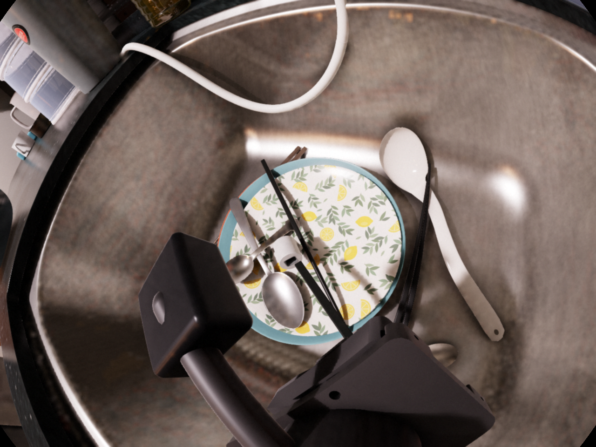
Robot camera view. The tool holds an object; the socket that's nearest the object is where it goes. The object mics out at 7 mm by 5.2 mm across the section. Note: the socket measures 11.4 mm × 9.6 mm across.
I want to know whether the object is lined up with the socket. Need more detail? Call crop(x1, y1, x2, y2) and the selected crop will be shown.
crop(240, 220, 340, 320)
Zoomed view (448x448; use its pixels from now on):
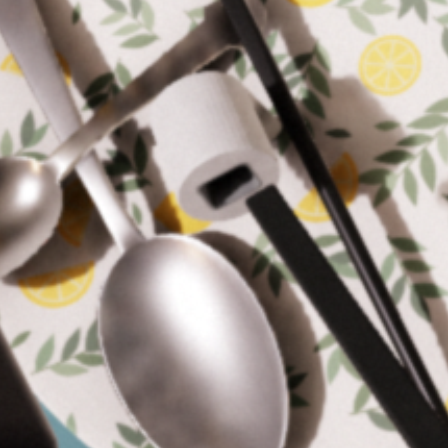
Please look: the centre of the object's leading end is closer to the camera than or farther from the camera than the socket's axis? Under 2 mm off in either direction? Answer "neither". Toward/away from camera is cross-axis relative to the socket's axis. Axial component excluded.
Closer
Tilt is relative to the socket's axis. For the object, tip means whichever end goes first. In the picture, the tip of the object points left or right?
left
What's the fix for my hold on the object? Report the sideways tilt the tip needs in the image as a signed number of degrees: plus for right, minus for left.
8.9°
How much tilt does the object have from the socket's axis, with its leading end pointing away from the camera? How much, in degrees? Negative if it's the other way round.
0.8
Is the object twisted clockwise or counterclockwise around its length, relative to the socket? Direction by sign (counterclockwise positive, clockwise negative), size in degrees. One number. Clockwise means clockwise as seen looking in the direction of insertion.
-6.6
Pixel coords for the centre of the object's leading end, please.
x=261, y=196
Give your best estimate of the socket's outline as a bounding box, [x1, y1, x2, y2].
[197, 162, 261, 209]
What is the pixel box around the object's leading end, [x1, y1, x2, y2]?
[242, 180, 279, 212]
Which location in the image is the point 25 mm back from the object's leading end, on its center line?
x=321, y=284
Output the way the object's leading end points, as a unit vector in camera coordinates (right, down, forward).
[-0.45, -0.55, 0.70]
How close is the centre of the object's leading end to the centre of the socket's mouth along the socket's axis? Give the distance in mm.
13 mm
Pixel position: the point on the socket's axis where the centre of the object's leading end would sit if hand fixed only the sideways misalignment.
x=248, y=232
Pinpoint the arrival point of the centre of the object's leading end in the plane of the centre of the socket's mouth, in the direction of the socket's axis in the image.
x=241, y=150
